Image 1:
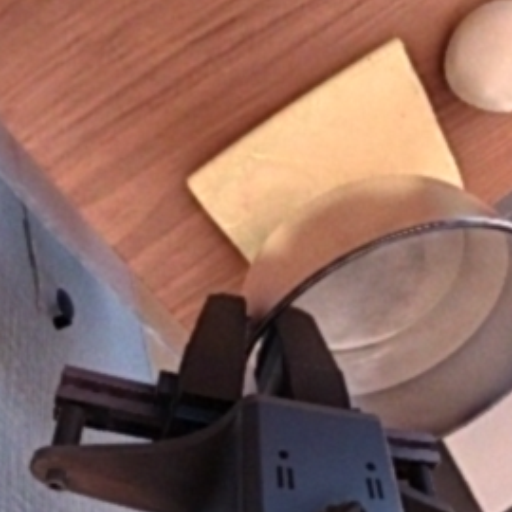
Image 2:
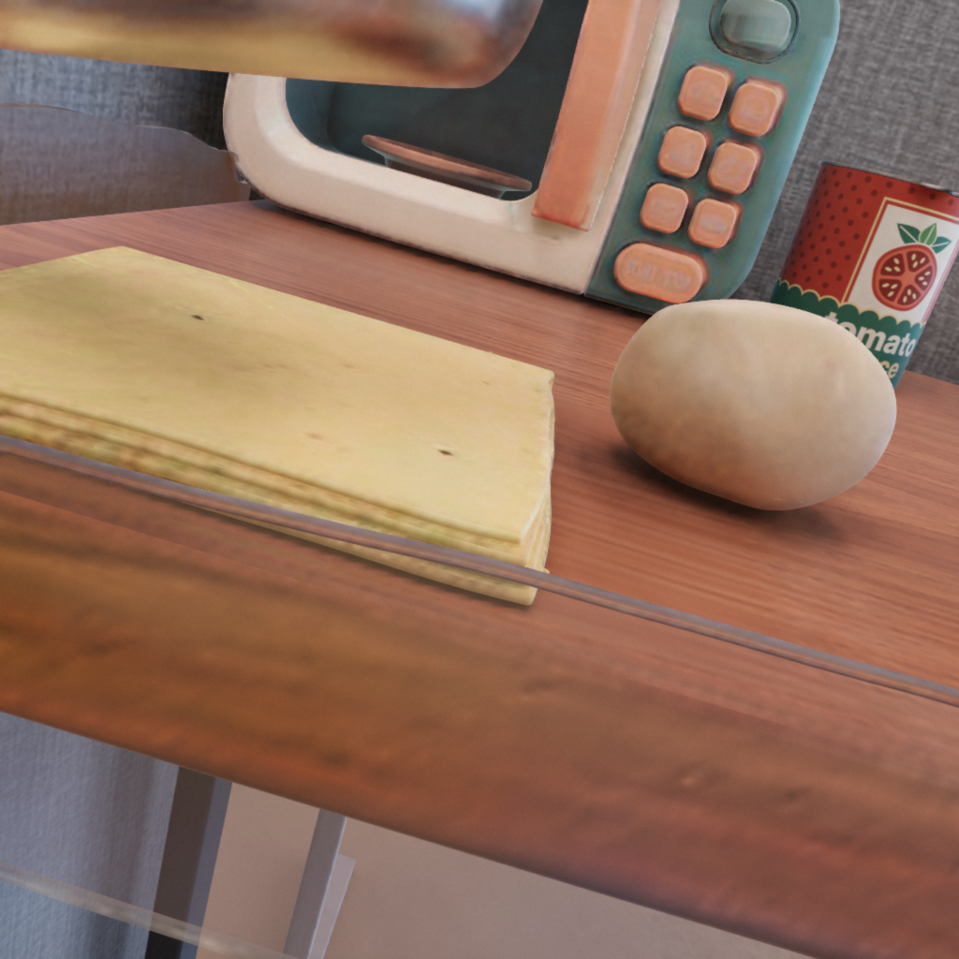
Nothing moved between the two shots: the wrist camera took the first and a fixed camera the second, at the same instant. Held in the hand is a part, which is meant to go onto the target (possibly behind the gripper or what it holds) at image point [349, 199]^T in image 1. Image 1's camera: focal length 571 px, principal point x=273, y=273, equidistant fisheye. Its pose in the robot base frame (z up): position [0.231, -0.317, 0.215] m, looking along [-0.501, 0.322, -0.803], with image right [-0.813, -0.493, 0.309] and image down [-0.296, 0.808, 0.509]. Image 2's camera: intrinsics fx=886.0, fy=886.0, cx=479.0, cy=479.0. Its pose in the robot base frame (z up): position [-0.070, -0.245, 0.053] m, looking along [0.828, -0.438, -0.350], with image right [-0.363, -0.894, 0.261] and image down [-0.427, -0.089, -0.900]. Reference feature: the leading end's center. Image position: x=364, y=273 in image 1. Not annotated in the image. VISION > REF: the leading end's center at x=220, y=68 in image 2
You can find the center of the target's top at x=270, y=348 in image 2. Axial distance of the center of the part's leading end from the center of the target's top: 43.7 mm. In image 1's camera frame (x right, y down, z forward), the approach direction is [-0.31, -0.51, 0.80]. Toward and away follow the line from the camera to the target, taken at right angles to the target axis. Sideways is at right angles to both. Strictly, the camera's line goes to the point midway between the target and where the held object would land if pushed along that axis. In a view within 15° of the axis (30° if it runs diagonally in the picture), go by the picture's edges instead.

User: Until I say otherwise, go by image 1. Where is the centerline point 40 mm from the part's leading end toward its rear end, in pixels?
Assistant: x=402, y=350
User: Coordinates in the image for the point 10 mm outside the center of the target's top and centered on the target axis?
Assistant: x=359, y=209
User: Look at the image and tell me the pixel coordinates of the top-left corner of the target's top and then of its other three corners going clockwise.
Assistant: x=184, y=186, x=403, y=38, x=475, y=213, x=302, y=336
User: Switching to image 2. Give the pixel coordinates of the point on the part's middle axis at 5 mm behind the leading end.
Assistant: x=219, y=34
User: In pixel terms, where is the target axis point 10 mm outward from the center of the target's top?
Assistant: x=280, y=295
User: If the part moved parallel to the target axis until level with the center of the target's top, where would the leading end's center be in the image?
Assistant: x=181, y=325
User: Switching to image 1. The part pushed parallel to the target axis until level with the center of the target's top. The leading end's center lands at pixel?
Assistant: x=321, y=223
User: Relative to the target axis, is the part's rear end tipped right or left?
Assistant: left
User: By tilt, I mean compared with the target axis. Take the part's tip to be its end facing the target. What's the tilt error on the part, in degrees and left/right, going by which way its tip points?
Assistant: 10.1° right
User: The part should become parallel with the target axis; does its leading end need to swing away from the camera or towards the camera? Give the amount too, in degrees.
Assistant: away, 2.8 deg
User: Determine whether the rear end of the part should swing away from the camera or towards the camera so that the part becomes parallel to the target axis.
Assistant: towards
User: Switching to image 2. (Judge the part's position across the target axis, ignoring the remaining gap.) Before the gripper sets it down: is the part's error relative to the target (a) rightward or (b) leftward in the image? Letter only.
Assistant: b
